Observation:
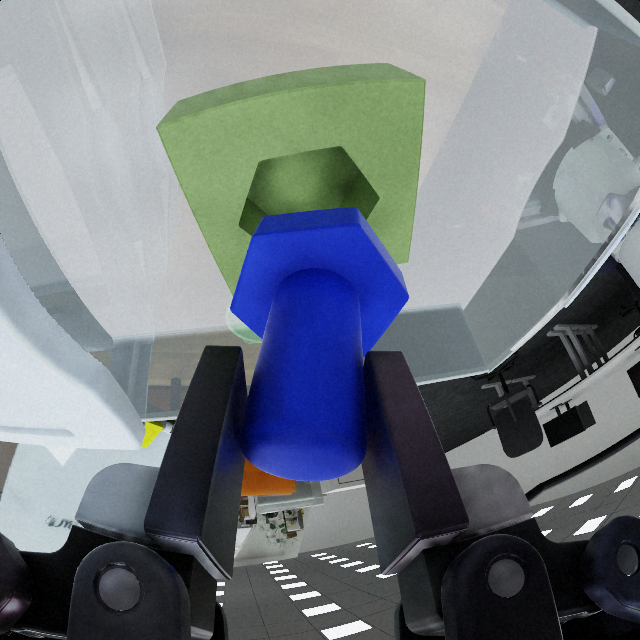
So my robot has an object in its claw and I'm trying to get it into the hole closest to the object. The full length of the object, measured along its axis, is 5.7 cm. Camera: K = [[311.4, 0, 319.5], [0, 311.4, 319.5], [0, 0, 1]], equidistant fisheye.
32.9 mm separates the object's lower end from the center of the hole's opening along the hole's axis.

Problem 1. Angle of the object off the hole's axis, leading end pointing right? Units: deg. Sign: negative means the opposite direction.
10
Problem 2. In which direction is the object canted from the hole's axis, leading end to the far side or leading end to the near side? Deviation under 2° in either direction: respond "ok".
far side
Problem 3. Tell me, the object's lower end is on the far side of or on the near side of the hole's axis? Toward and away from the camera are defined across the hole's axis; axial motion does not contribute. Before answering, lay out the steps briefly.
Leading end at (318, 278), hole at (309, 209)
Gap along the axis ≈ 32.9 mm
Pushed straight in, it lands at (303, 215)
Its miss has a component of 3.9 px to the far side
Scale that way ≈ 2.17 px/mm
Offset = 3.9 / 2.17 = 1.8 mm
Answer: far side
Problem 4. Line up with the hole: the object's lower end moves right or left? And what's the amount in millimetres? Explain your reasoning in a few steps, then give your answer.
Leading end at (318, 278), hole at (309, 209)
Gap along the axis ≈ 32.9 mm
Pushed straight in, it lands at (303, 215)
Its miss has a component of 7.3 px left
Scale that way ≈ 2.71 px/mm
Offset = 7.3 / 2.71 = 2.7 mm
Answer: right, 2.7 mm
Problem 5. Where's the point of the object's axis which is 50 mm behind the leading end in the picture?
(303, 430)
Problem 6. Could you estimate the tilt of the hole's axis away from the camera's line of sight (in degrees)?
35°
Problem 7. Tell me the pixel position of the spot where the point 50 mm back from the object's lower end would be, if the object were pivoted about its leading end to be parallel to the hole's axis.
(359, 447)
